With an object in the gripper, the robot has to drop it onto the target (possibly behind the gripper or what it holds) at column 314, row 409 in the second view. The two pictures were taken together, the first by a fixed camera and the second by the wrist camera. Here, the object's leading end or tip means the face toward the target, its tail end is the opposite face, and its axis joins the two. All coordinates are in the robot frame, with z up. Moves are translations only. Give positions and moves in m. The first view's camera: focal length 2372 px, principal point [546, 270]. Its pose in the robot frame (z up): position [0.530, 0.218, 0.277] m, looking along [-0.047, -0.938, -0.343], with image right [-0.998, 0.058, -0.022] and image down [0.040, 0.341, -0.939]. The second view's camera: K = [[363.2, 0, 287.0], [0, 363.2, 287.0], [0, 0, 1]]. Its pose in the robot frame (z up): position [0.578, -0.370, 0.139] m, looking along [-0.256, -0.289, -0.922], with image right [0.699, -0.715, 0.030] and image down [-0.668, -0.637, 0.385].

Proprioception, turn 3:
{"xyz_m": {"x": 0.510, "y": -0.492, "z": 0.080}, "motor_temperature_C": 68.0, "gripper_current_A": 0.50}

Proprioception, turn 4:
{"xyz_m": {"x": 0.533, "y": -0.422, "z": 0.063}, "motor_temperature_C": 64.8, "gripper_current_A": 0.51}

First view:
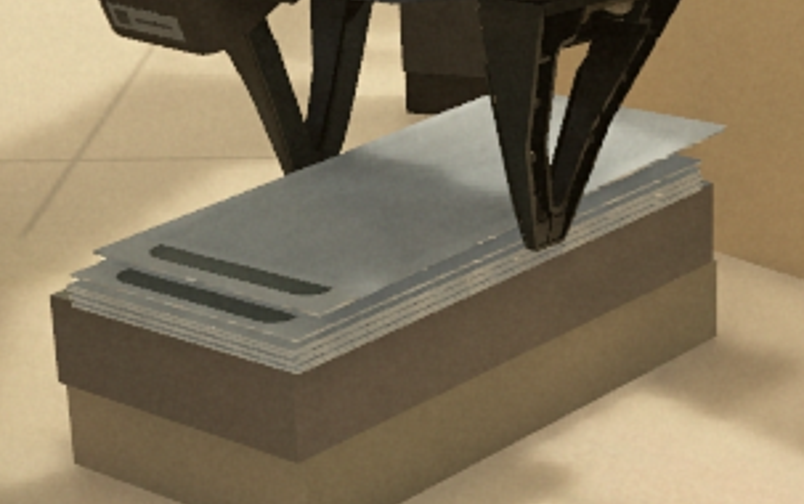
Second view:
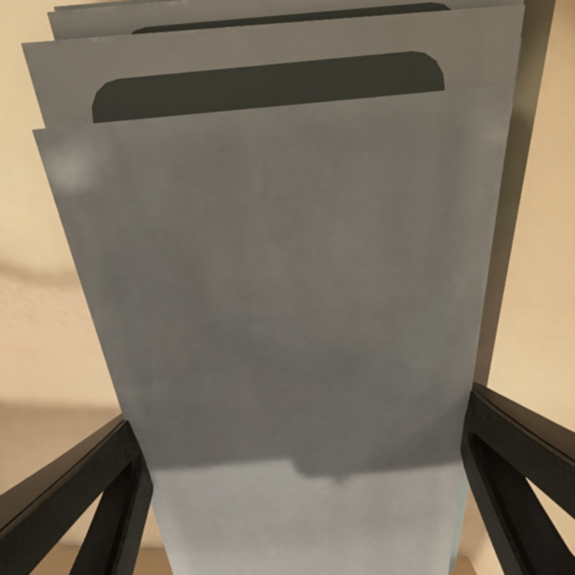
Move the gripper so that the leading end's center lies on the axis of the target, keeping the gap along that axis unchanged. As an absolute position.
{"x": 0.538, "y": -0.421, "z": 0.063}
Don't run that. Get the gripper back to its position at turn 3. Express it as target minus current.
{"x": -0.023, "y": -0.070, "z": 0.017}
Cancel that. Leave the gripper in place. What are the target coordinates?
{"x": 0.533, "y": -0.422, "z": 0.063}
